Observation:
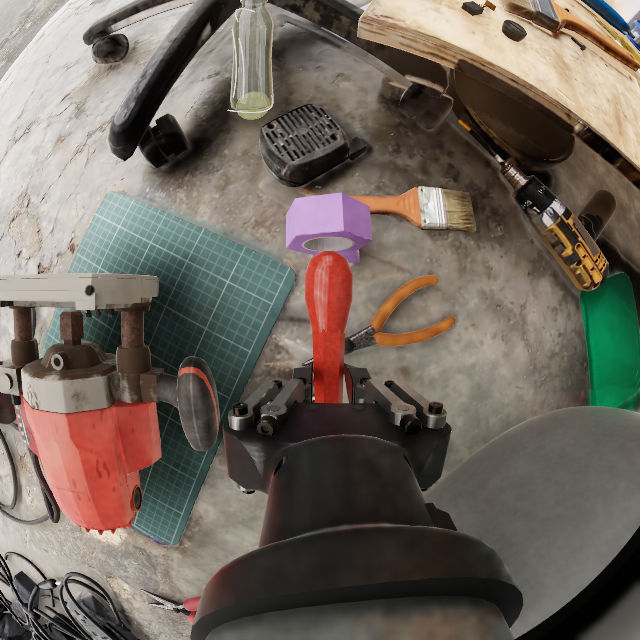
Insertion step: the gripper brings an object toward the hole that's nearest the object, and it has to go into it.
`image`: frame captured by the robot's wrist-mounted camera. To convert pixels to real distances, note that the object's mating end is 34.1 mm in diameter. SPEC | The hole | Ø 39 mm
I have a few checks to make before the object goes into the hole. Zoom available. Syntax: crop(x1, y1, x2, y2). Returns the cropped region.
crop(190, 200, 450, 460)
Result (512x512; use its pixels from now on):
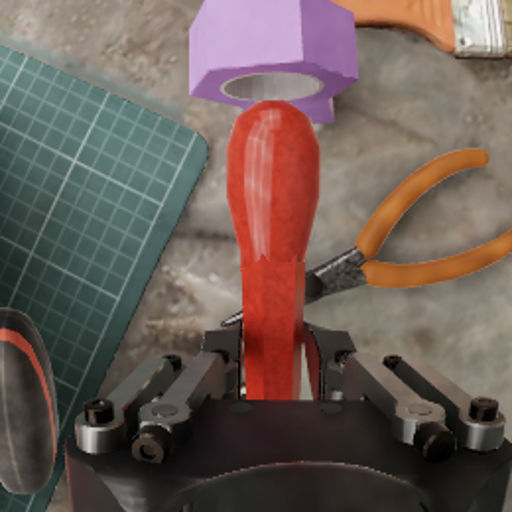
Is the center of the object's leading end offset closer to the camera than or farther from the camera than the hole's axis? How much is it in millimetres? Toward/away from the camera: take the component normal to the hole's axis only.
Hard to tell from this view: somewhere between 33.0 mm closer and 21.0 mm closer. I'd look again from closer, or from another side.
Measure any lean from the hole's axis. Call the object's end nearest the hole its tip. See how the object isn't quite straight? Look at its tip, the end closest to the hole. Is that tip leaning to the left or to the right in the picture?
Right
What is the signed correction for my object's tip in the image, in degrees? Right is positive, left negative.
-2°
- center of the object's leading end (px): [272, 104]
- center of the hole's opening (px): [271, 87]
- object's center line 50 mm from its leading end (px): [273, 240]
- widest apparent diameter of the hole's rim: 96 px
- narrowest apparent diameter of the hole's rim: 27 px
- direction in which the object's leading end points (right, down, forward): [0.00, -1.00, 0.04]
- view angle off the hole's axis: 74°
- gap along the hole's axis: 13.6 mm
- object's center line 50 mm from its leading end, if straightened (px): [277, 240]
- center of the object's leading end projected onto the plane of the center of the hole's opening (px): [271, 70]
